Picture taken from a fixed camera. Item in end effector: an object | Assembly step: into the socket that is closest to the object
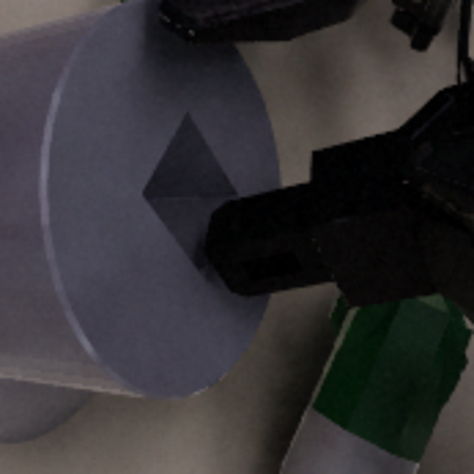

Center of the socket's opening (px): (195, 194)
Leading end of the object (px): (219, 253)
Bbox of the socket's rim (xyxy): [141, 111, 238, 277]
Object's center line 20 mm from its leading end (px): (342, 227)
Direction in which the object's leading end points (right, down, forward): [-0.91, 0.23, 0.35]
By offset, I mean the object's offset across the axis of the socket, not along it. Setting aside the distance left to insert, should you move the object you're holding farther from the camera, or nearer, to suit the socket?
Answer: Nearer
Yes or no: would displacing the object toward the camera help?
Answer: Yes
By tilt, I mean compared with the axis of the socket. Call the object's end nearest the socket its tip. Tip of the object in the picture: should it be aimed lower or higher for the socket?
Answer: higher
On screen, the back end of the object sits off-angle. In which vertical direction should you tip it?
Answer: Down
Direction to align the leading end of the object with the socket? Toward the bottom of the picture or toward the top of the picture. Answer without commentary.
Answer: Up
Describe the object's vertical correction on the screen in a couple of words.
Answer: Move it up
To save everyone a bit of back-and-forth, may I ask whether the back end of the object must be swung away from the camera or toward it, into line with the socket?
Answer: Toward
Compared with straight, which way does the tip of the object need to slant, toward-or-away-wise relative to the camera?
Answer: Away from the camera
